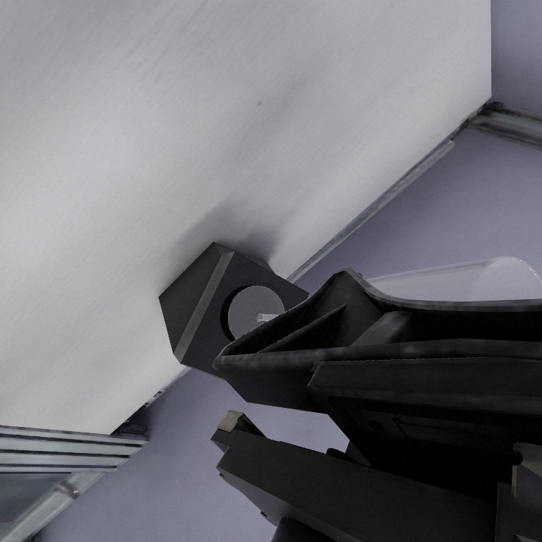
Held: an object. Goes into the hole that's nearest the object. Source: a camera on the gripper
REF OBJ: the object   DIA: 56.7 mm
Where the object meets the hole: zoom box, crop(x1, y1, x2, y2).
crop(200, 250, 340, 390)
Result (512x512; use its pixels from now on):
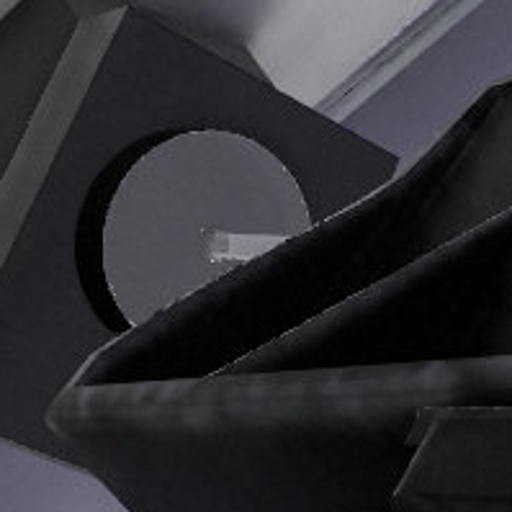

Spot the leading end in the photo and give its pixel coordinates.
x=210, y=243

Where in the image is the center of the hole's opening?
x=185, y=241

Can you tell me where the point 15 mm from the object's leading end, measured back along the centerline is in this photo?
x=234, y=245

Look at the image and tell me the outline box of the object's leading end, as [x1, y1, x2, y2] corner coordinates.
[102, 131, 309, 358]

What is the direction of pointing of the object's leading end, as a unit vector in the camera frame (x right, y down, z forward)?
[-0.43, 0.10, 0.90]

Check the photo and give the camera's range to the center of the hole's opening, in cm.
28.3 cm

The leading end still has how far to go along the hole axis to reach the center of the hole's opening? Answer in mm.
3.8 mm

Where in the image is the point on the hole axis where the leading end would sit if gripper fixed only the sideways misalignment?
x=191, y=242

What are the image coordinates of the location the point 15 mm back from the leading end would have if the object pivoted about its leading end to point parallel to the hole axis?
x=234, y=248

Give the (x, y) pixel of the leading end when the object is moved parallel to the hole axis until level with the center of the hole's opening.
x=204, y=242

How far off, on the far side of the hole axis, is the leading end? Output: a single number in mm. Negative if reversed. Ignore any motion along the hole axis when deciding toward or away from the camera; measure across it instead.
5.2

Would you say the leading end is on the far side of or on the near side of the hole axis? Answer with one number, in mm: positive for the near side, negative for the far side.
-5.2

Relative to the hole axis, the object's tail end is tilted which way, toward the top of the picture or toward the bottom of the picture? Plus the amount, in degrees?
3° up

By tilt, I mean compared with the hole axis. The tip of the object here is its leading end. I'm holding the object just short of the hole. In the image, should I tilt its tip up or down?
Up

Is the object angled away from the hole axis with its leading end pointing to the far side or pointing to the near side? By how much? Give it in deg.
1° to the far side
